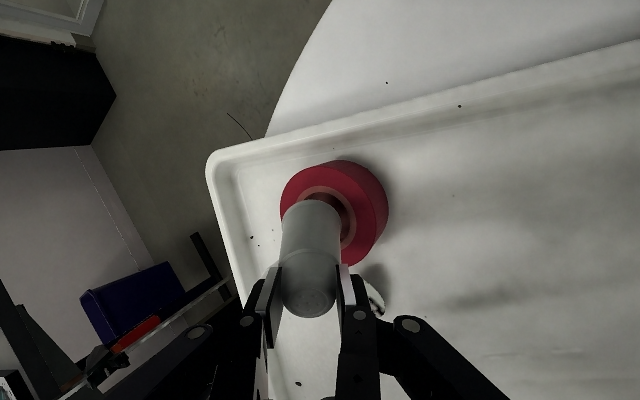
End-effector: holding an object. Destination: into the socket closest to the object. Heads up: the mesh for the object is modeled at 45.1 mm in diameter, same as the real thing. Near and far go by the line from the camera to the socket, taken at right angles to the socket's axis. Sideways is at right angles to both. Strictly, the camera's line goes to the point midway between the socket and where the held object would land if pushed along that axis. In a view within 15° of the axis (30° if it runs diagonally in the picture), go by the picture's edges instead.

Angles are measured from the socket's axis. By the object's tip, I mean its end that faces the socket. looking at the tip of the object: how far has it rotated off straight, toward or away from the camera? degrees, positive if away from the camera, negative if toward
+16°
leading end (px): (311, 225)
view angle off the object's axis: 32°
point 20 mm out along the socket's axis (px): (311, 228)
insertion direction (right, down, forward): [0.47, -0.26, 0.85]
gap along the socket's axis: 15.7 mm
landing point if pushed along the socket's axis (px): (321, 218)
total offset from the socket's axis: 2.1 mm
